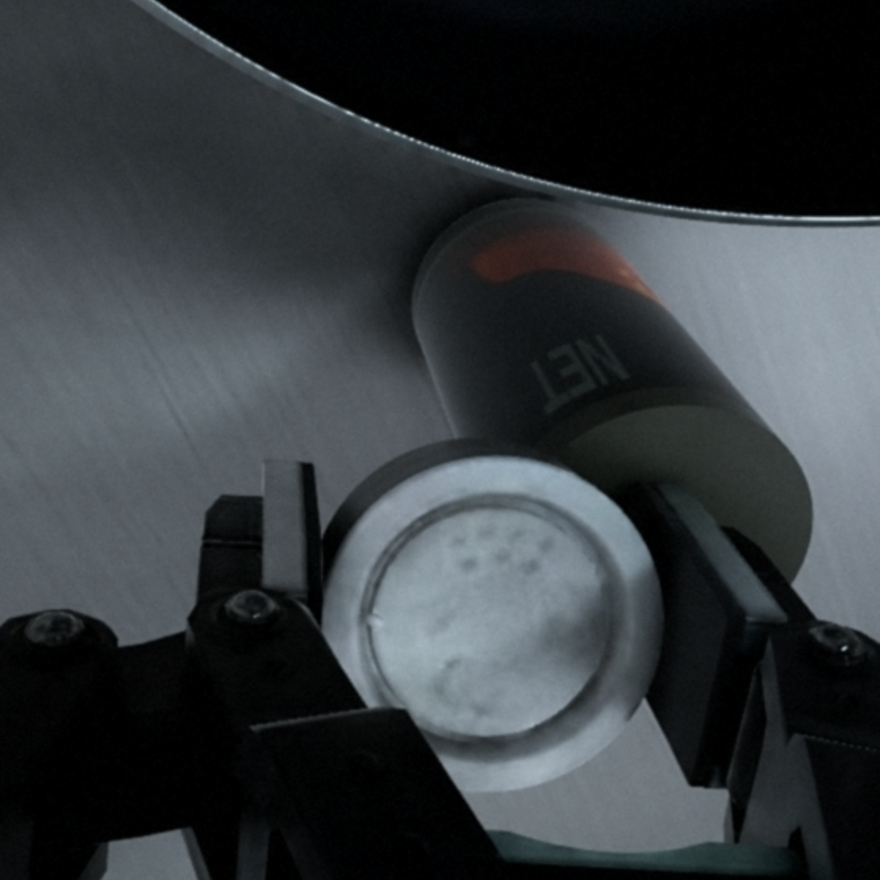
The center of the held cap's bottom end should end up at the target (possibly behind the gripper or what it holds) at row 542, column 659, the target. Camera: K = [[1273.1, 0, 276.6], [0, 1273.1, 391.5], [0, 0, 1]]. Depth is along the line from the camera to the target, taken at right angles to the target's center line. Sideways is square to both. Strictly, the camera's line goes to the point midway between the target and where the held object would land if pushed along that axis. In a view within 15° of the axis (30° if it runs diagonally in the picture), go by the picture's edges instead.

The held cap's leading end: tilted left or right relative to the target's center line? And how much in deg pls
8 deg left

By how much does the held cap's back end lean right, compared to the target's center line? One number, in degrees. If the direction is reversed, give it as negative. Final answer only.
+8

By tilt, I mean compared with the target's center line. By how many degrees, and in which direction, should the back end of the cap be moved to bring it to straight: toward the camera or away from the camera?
16°, away from the camera

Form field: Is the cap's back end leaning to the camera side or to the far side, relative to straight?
The back end leans 16° to the camera side.

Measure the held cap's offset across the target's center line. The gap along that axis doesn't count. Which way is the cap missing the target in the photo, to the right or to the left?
It's missing it to the left.

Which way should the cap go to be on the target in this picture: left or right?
right

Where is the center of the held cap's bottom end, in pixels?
[470, 596]

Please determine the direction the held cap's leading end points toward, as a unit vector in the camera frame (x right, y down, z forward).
[-0.05, -0.14, 0.99]

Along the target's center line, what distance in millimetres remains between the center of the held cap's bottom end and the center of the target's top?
8.0 mm

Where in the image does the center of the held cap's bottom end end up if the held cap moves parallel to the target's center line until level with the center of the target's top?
[459, 560]
